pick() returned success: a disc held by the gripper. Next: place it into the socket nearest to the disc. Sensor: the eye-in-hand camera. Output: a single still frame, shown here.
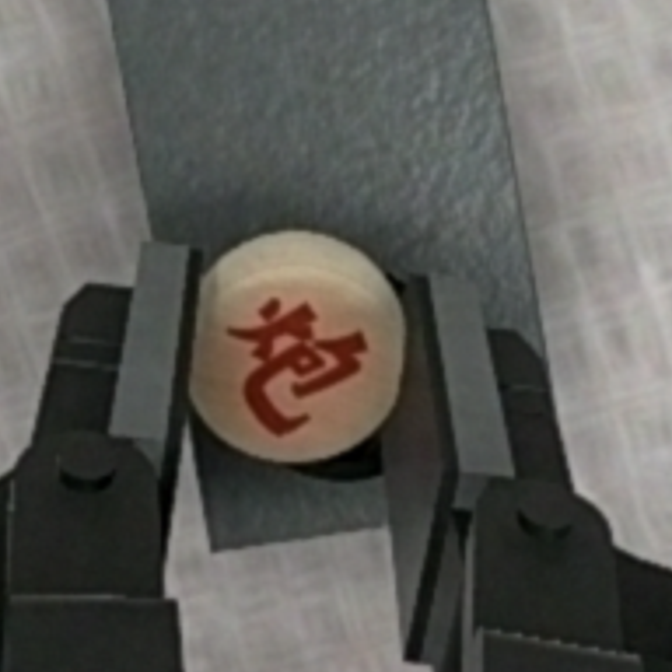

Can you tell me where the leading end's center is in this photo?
(293, 322)
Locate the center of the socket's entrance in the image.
(341, 373)
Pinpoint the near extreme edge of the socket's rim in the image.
(364, 265)
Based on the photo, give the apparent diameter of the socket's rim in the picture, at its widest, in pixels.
225 px
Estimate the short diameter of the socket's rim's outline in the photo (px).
217 px
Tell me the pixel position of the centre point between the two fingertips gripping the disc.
(294, 368)
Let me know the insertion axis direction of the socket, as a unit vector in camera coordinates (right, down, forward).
[0.05, -0.10, 0.99]
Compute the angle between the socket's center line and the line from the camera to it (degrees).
18°
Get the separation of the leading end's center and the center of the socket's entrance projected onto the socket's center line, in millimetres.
7.0 mm
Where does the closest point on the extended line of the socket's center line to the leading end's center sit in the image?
(338, 393)
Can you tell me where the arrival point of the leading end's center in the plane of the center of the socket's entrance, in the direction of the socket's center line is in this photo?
(298, 304)
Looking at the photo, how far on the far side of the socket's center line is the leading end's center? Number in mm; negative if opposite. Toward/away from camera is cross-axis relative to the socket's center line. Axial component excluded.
-6.9
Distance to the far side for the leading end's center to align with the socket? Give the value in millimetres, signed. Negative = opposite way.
+6.9
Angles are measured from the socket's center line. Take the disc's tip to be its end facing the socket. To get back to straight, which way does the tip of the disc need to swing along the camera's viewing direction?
Away from the camera
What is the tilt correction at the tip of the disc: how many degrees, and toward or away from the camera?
11° away from the camera
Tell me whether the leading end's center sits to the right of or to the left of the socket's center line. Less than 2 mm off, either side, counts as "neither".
left
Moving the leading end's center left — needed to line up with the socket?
no
